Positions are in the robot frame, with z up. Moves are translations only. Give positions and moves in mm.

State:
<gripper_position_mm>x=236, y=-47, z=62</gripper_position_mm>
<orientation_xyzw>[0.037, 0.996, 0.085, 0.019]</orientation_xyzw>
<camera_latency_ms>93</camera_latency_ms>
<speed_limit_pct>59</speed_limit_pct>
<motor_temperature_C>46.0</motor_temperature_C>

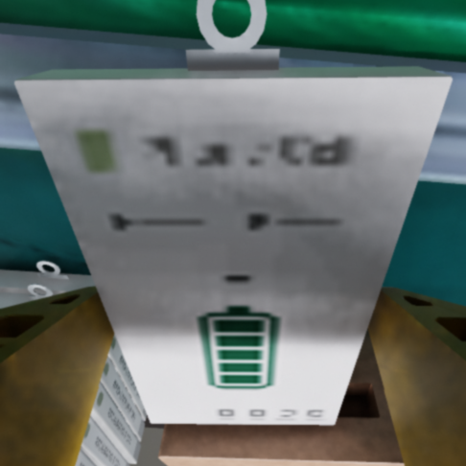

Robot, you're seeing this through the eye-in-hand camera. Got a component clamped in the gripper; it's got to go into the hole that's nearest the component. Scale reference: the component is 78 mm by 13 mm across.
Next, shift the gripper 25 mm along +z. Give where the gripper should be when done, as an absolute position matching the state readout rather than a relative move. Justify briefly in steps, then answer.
Now at x=236, y=-47, z=62
Move by x=0, y=0, z=25
x: 236 + 0 = 236
y: -47 + 0 = -47
z: 62 + 25 = 87
=> x=236, y=-47, z=87
